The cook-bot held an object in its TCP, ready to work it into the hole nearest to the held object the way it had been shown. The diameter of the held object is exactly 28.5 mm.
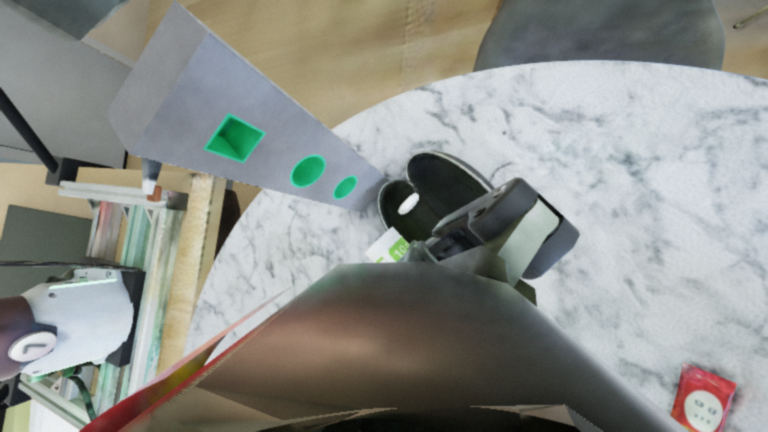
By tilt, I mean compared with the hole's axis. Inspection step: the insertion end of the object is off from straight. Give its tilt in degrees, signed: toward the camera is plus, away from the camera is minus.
12°
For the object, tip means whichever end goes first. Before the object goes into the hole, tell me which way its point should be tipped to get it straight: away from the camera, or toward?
Away
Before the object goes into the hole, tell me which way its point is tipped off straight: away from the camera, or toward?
Toward
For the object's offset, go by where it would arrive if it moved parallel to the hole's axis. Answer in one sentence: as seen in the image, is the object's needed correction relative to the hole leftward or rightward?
Its needed correction is leftward.
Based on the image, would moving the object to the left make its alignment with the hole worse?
No
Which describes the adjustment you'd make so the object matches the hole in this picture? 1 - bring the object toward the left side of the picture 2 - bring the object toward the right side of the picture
1
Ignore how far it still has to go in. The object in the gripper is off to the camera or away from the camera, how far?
Away from the camera, 2.3 mm.
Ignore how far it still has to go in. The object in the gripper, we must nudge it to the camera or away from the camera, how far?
To the camera, 2.3 mm.
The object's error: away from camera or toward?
Away from the camera.
